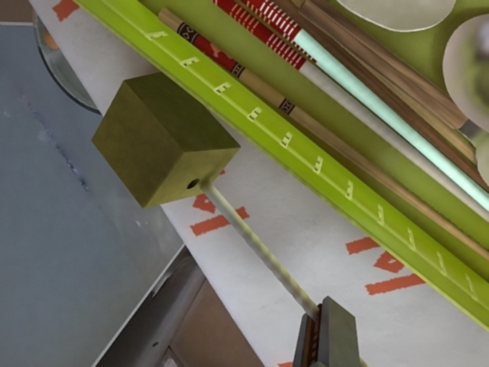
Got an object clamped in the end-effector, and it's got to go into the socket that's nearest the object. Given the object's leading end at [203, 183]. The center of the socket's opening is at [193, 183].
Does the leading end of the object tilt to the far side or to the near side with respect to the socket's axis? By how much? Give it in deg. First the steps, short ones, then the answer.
If it were straight, the object would be seen about 71° from end-on
It's seen about 71° from end-on
Its tail end leans 71 - 71 = 0°
Final answer: 0°
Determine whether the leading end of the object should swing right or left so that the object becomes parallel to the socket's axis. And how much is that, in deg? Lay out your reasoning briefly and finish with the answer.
Leading end at [203, 183]
50 mm back along its center line: [270, 261]
If it were straight, that would be at [269, 262]
The difference has a component of 0.6 px right
At about 2.18 px/mm, that's 0.6 / 2.18 = 0.3 mm
Its tail end leans asin(0.3 / 50) = 0° that way
Final answer: 0°
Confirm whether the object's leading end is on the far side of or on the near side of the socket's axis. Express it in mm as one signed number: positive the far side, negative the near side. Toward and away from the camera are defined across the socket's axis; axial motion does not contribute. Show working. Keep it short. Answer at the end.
Leading end at [203, 183], socket at [193, 183]
Gap along the axis ≈ 1.4 mm
Pushed straight in, it lands at [201, 181]
Its miss has a component of 3.5 px to the far side
Scale that way ≈ 0.71 px/mm
Offset = 3.5 / 0.71 = 4.9 mm
Final answer: +4.9
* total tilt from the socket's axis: 1°
